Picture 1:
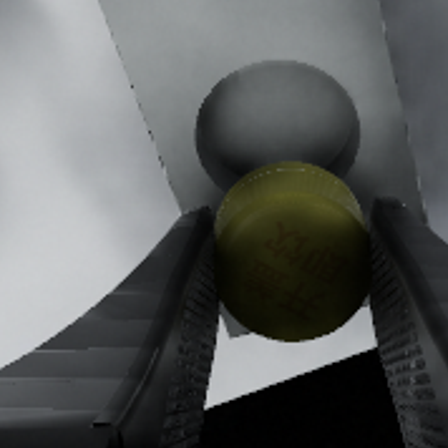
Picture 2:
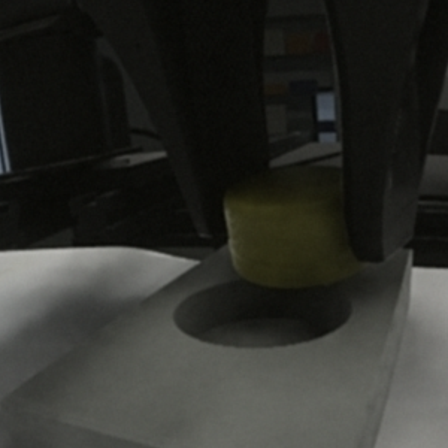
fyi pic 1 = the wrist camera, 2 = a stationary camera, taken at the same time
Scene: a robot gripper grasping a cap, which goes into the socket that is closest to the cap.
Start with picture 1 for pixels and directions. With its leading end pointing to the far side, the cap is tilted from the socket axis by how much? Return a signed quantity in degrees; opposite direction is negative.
10
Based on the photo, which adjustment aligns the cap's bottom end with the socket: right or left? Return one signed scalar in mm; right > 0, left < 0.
-0.7
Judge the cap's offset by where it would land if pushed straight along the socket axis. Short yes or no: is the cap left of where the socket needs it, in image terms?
No
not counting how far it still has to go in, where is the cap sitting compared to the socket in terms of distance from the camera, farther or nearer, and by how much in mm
farther, 19.5 mm
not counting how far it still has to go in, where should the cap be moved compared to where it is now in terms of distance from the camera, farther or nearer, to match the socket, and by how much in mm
nearer, 19.5 mm
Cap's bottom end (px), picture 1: (289, 231)
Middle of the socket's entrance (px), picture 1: (277, 137)
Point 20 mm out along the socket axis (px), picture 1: (281, 190)
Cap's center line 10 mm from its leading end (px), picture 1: (291, 255)
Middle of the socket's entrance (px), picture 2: (262, 307)
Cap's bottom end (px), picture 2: (303, 254)
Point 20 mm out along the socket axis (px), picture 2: (256, 203)
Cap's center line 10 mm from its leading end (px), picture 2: (298, 211)
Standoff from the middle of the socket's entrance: 5.2 mm
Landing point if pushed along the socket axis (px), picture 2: (304, 276)
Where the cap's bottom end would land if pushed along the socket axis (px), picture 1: (287, 216)
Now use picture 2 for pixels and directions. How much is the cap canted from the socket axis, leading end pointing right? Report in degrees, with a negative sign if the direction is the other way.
5
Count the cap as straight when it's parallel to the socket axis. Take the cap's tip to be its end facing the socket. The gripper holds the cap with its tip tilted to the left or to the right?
The tip is tilted to the right.
